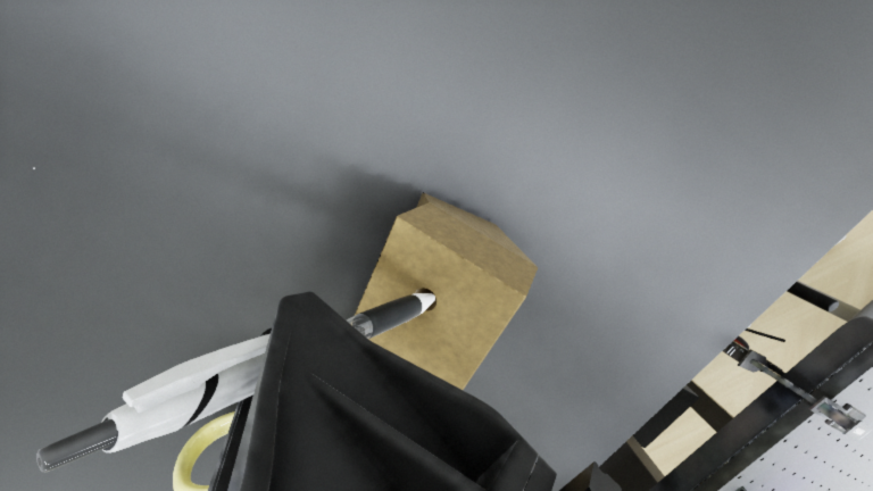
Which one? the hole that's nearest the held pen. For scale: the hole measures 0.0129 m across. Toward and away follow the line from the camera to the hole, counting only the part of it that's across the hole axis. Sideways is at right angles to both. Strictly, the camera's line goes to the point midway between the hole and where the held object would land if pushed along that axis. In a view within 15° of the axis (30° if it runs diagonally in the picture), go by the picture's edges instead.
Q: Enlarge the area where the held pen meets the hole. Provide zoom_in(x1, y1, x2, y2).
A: zoom_in(370, 240, 490, 360)
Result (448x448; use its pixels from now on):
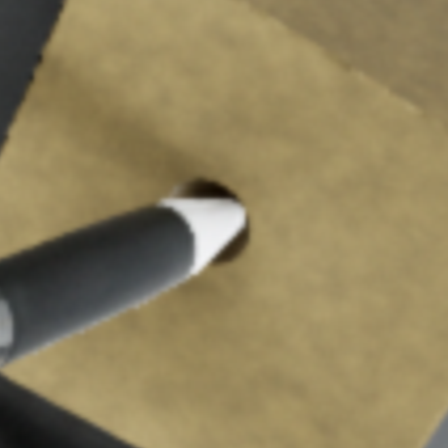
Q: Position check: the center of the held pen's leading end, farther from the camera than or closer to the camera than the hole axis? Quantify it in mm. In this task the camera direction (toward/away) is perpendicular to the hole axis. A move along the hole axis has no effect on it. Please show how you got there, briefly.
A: Leading end at (233, 214), hole at (207, 222)
Gap along the axis ≈ 2.2 mm
Pushed straight in, it lands at (239, 208)
Its miss has a component of 32.5 px closer to the camera
Scale that way ≈ 6.01 px/mm
Offset = 32.5 / 6.01 = 5.4 mm
=> 5.4 mm closer
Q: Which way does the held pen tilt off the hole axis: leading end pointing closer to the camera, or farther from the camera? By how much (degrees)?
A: 4° farther
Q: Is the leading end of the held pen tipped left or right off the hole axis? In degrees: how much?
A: 12° right
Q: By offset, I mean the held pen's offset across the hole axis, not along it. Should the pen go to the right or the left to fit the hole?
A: It should go to the left.
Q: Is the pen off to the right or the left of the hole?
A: It's off to the right.
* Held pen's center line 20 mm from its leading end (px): (154, 247)
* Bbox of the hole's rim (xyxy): [165, 178, 249, 264]
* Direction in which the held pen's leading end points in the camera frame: [0.48, -0.08, 0.87]
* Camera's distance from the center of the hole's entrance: 19.1 cm
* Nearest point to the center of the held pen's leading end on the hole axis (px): (200, 228)
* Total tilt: 12°
